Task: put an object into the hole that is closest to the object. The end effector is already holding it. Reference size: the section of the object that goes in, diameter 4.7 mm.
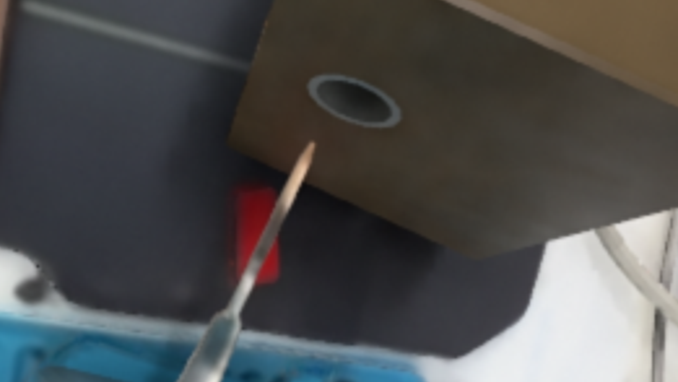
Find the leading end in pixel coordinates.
(313,142)
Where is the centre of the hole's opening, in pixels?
(353,102)
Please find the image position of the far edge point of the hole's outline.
(346,116)
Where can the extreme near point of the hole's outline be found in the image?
(361,86)
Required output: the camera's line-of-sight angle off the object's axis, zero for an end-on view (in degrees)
75°
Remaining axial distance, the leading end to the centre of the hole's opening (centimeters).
0.48 cm
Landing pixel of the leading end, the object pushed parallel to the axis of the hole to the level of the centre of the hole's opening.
(329,106)
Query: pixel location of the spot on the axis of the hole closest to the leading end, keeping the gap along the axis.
(336,139)
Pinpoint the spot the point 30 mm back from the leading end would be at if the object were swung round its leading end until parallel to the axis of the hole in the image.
(212,357)
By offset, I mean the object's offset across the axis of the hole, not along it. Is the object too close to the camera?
No.
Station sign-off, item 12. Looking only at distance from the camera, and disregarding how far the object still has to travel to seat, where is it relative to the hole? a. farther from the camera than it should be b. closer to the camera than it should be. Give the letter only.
a
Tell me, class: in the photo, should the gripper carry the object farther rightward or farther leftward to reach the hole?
It should carry it farther rightward.
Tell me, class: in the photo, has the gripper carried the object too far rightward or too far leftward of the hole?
It has carried it too far leftward.
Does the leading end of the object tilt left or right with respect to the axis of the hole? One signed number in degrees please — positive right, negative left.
0
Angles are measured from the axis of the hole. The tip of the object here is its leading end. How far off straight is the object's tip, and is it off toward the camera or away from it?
4°, toward the camera
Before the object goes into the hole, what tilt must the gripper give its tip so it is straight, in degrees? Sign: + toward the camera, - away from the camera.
-4°
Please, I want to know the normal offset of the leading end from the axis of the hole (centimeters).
0.46 cm
